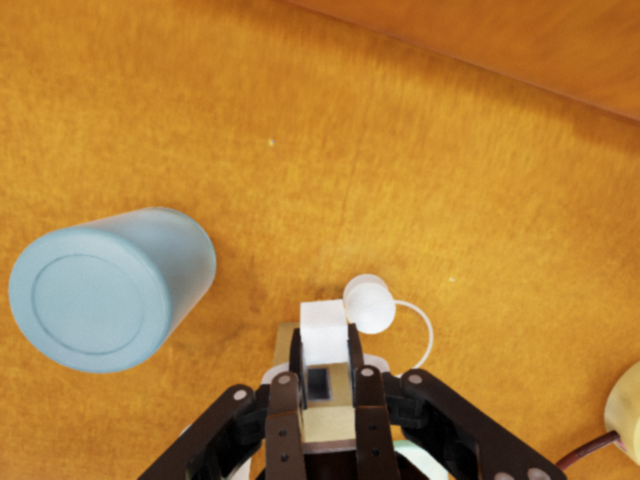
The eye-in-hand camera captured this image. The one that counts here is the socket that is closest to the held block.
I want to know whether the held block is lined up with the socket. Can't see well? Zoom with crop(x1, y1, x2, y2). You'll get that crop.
crop(260, 320, 400, 460)
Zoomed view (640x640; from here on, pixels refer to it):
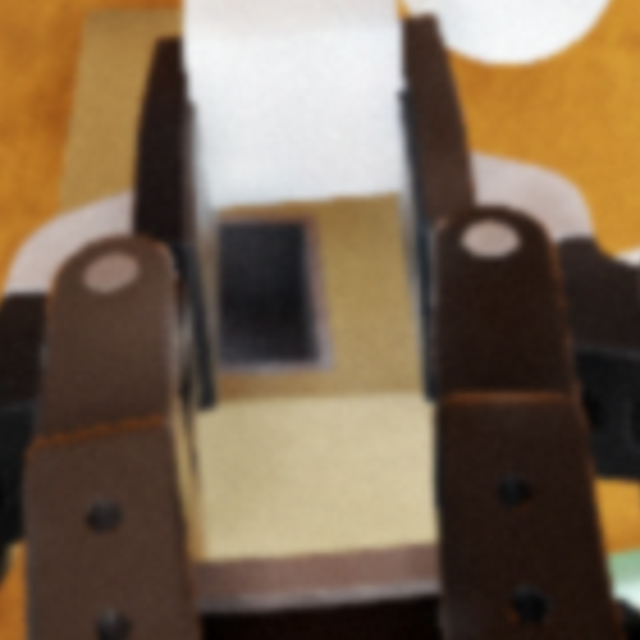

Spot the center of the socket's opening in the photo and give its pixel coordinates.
(212, 289)

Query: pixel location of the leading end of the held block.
(299, 128)

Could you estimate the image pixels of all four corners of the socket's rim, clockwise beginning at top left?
(117, 227), (304, 221), (320, 361), (106, 368)

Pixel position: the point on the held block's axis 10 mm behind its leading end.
(294, 65)

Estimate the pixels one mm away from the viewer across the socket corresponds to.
5.4

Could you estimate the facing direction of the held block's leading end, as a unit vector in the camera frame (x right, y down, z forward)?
[0.07, 0.91, 0.40]

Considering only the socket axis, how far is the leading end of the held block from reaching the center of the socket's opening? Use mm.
23.8 mm

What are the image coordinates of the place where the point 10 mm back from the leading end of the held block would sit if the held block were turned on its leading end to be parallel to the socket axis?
(299, 57)

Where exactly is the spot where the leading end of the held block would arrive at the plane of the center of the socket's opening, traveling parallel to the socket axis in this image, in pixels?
(297, 288)

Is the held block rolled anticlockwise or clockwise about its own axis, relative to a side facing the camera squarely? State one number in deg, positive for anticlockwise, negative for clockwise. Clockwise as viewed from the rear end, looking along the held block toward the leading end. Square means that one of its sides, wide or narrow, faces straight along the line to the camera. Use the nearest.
0

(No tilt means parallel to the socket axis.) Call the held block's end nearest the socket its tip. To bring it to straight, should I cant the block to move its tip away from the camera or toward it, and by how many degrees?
Tip toward the camera, 9°

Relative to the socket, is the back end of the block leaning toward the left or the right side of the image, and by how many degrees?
Toward the left side, 4 degrees

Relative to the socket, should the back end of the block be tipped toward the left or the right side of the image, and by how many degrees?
Toward the right side, 4 degrees

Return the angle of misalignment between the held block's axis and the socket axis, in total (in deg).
10
